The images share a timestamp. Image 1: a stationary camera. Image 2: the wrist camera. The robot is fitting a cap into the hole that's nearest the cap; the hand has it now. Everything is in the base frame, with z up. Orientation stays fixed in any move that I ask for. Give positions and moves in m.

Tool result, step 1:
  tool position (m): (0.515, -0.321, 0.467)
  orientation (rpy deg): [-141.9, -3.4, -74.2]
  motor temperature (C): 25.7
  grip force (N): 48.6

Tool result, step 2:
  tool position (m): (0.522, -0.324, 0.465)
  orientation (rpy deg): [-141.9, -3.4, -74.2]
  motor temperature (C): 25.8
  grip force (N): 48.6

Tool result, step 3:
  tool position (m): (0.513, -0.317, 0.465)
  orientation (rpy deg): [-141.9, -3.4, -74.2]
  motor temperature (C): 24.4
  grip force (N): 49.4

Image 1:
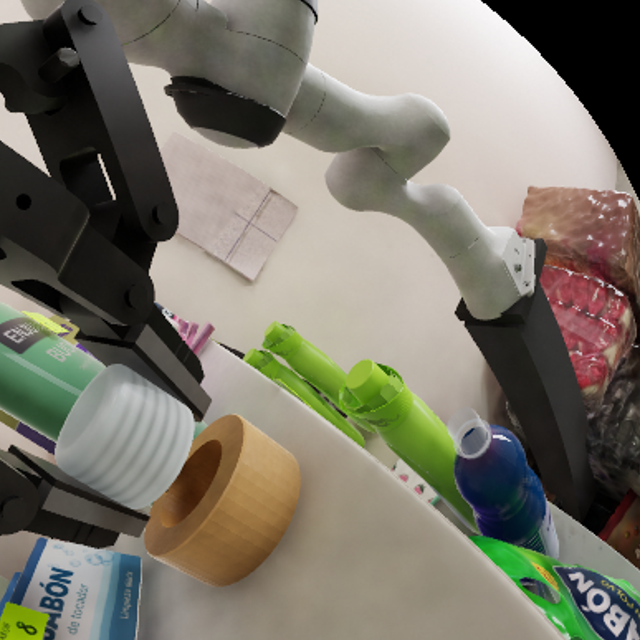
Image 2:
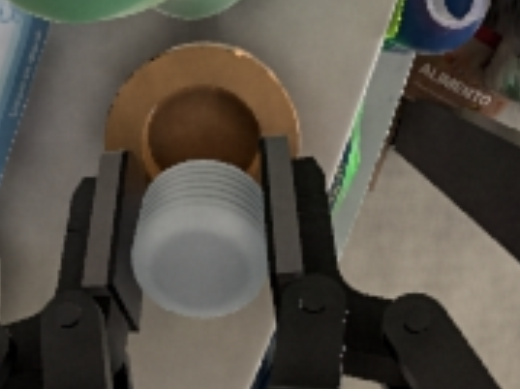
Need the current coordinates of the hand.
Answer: (0.513, -0.317, 0.465)
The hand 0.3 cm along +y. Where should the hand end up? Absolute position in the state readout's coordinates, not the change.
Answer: (0.513, -0.314, 0.465)
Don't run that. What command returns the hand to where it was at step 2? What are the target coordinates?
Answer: (0.522, -0.324, 0.465)
